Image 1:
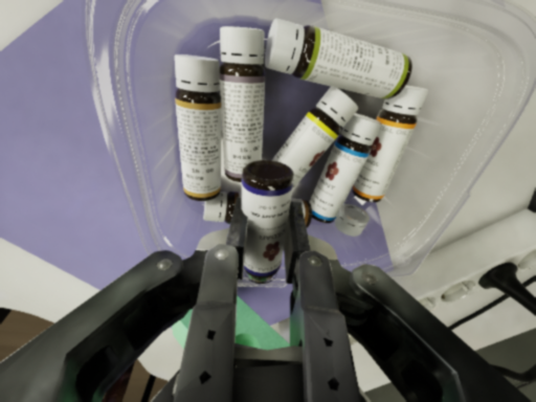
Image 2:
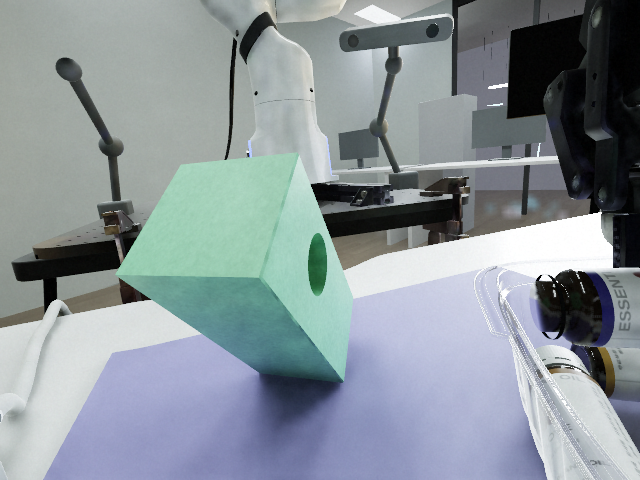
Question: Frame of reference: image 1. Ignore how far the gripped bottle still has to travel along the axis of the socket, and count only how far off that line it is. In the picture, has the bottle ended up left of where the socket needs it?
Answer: No
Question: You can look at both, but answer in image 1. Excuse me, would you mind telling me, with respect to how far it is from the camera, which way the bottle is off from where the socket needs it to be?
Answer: Too far from the camera
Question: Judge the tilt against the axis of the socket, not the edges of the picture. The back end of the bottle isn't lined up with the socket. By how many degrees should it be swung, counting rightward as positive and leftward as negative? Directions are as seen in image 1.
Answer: +4°
